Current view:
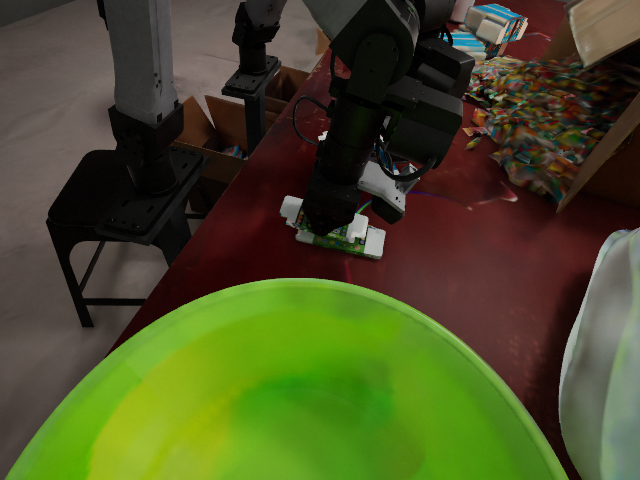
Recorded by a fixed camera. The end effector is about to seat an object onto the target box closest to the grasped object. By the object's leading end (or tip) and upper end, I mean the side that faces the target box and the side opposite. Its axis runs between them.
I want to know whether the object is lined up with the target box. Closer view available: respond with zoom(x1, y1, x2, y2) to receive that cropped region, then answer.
zoom(230, 110, 460, 340)
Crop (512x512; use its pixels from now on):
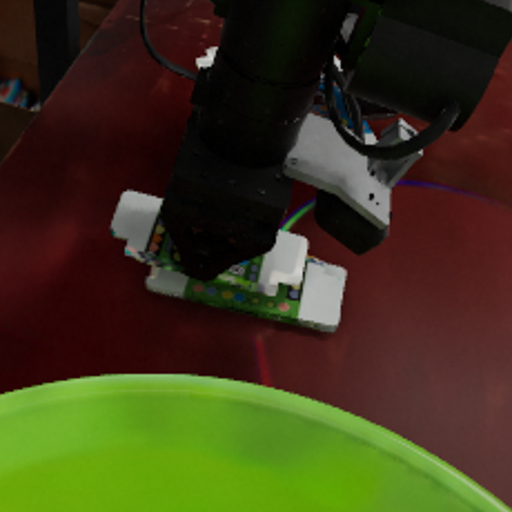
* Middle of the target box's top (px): (247, 273)
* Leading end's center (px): (208, 245)
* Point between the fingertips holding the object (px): (205, 244)
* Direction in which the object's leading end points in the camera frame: [-0.17, 0.62, 0.76]
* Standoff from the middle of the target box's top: 19 mm
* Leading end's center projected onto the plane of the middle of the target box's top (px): (205, 264)
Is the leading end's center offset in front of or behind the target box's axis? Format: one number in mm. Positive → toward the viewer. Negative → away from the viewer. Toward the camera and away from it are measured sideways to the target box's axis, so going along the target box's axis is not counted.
-1
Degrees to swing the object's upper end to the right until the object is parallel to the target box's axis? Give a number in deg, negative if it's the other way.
-4
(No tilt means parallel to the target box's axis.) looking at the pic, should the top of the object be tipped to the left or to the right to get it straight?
left
